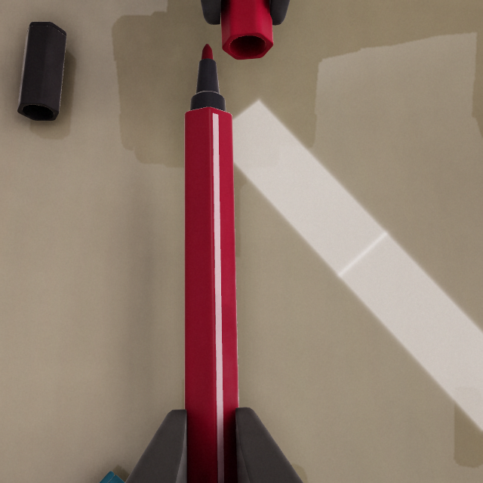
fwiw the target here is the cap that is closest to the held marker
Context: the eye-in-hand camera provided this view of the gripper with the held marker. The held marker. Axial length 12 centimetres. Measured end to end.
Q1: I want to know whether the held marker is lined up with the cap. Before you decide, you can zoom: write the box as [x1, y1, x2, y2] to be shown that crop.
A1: [70, 0, 290, 220]
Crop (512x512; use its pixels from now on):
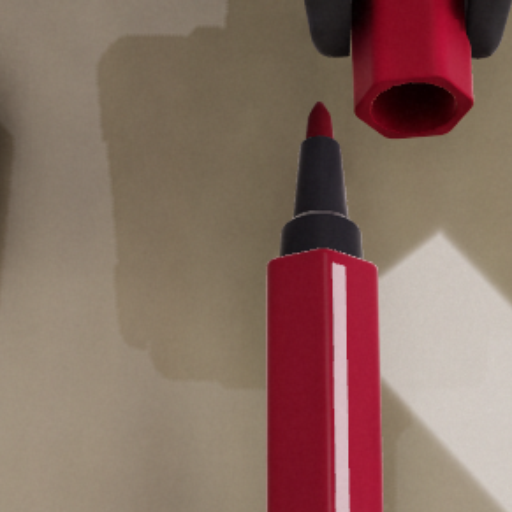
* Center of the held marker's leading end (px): (319, 102)
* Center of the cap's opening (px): (413, 109)
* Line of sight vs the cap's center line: 56.7°
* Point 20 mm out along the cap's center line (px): (422, 299)
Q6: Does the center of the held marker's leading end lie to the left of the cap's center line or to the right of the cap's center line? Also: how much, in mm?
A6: Left, 8.9 mm
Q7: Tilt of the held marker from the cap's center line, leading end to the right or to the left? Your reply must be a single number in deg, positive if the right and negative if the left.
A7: 0.8
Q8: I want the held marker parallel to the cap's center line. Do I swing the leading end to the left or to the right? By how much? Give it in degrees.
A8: Left, 0.8°
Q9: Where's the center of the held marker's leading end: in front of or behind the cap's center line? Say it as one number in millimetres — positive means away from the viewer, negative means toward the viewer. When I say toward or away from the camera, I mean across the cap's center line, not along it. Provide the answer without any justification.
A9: -3.8
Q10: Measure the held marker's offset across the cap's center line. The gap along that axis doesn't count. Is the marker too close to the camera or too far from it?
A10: Too close
